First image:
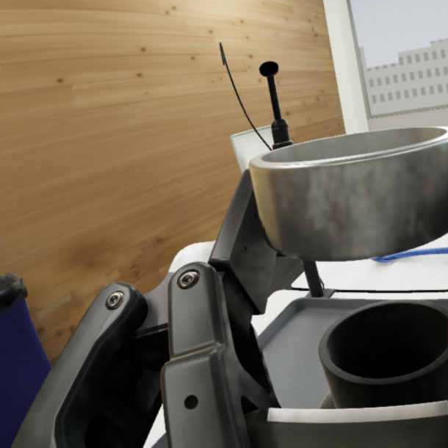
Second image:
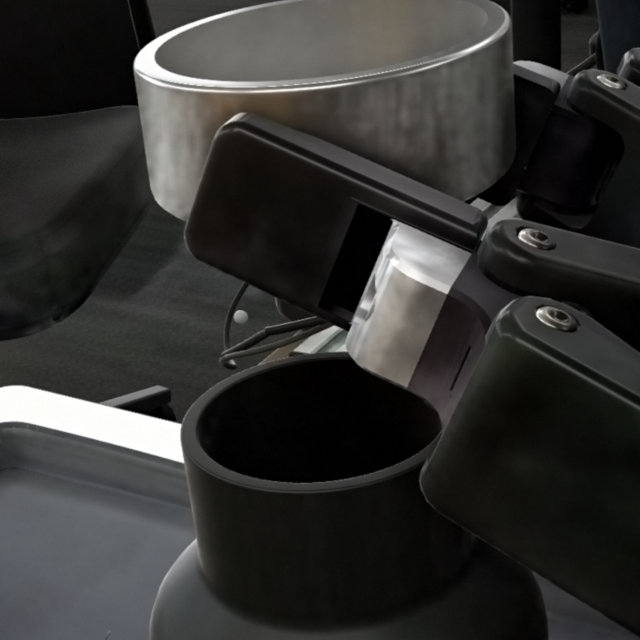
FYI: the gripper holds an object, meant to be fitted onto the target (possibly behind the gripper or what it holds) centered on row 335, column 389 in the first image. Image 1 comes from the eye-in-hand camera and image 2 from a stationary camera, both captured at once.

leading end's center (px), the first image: (365, 220)
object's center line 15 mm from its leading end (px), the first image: (357, 167)
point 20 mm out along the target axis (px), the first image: (379, 285)
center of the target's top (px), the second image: (320, 415)
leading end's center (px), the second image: (330, 172)
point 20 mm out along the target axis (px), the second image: (308, 310)
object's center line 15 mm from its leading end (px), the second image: (321, 79)
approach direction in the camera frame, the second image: [0.16, 0.88, 0.45]
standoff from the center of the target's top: 44 mm
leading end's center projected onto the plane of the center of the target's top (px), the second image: (354, 416)
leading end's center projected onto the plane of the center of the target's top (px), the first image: (390, 346)
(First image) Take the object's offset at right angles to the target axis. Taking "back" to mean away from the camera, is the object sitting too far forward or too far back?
too far forward
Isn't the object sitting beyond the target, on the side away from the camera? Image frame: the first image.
No
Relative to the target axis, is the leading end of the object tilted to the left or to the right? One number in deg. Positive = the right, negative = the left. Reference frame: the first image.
-2
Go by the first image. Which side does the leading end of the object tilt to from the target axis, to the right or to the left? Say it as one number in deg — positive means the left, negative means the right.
2
